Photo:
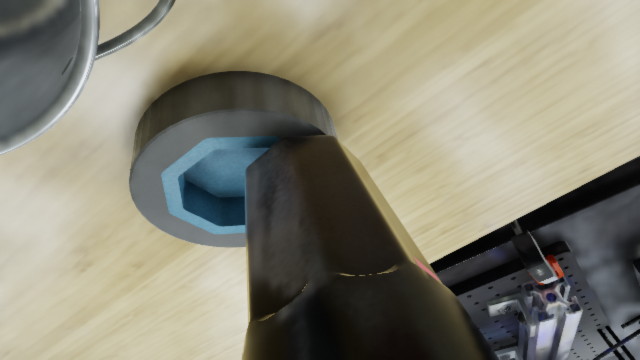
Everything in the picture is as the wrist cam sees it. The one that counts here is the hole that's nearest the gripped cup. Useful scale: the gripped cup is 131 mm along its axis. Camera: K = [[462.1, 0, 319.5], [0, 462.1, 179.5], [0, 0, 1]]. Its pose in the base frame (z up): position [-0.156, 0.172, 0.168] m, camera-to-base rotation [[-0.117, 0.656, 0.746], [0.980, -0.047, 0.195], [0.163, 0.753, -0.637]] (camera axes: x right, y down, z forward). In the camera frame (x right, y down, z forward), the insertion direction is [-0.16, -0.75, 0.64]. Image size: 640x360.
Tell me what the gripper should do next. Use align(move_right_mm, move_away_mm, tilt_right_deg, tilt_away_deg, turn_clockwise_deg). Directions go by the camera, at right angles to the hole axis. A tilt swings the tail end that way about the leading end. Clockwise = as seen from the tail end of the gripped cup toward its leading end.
align(-26.6, 8.2, -4, 10, 0)
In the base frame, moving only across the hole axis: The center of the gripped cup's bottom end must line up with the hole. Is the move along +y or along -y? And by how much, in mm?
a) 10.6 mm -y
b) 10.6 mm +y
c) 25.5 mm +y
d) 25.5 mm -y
d
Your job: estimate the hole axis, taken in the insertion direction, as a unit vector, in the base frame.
[0.00, 0.00, -1.00]
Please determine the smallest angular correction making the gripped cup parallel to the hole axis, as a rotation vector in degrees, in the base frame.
[3, 10, 0]
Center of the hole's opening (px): (242, 190)
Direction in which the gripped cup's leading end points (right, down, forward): [-0.23, -0.62, 0.75]
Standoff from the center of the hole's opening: 6.8 mm
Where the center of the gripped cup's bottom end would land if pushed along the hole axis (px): (300, 171)
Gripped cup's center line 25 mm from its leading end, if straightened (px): (311, 230)
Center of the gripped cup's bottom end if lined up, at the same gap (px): (243, 202)
